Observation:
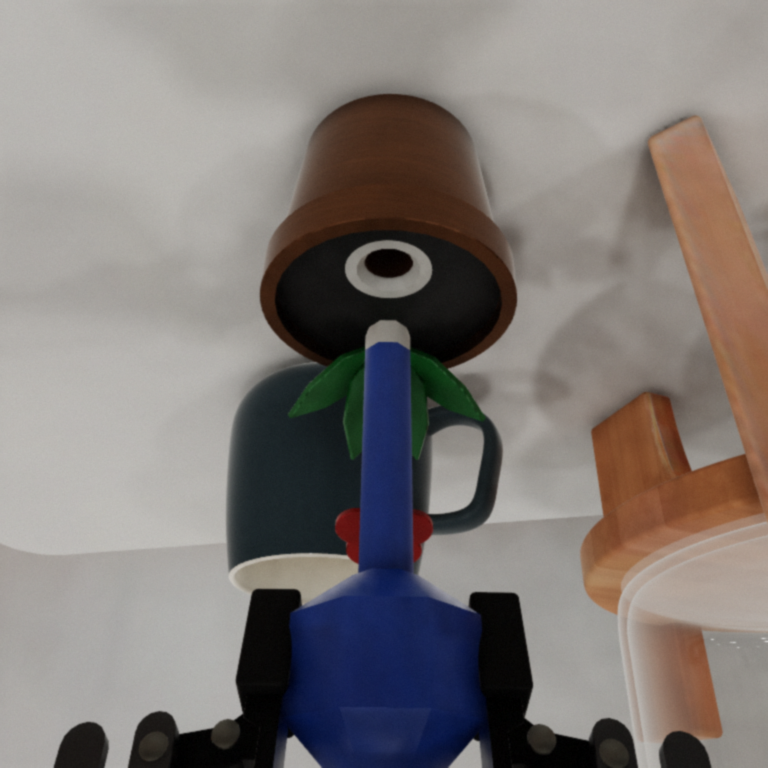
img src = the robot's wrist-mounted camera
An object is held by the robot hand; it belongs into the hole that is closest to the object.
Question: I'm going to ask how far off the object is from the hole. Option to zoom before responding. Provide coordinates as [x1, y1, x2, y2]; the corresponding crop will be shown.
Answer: [260, 160, 600, 500]
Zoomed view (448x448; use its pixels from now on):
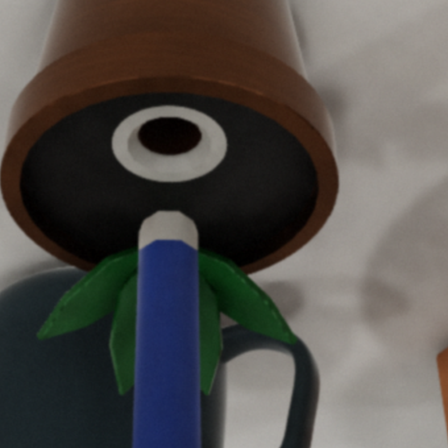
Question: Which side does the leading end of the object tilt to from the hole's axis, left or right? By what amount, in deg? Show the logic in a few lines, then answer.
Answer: Leading end at (168, 225)
30 mm back along its center line: (167, 376)
If it were straight, that would be at (165, 380)
The difference has a component of 1.9 px right
At about 6.4 px/mm, that's 1.9 / 6.4 = 0.3 mm
Its rear end leans asin(0.3 / 30) = 1° that way, so its leading end points left
=> Left, 1 degree
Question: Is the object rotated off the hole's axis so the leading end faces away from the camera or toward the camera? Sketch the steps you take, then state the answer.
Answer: Leading end at (168, 225)
30 mm back along its center line: (167, 376)
If it were straight, that would be at (165, 380)
The difference has a component of 4.4 px toward the camera
At about 2.85 px/mm, that's 4.4 / 2.85 = 1.5 mm
Its rear end leans asin(1.5 / 30) = 3° that way, so its leading end points away from the camera
=> Away
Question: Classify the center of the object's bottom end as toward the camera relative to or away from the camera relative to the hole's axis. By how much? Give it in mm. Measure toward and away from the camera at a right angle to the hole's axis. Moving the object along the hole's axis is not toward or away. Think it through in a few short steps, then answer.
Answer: Leading end at (168, 225), hole at (169, 146)
Gap along the axis ≈ 22.4 mm
Pushed straight in, it lands at (170, 128)
Its miss has a component of 17.5 px toward the camera
Scale that way ≈ 3.54 px/mm
Offset = 17.5 / 3.54 = 4.9 mm
=> Toward, 4.9 mm
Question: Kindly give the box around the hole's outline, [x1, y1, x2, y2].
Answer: [130, 119, 208, 170]
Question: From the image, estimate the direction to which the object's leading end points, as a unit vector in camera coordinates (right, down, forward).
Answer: [0.01, -0.82, 0.57]
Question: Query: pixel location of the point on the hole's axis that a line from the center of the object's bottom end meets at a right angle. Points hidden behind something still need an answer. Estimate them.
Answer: (167, 242)
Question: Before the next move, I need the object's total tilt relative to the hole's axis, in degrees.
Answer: 3 degrees
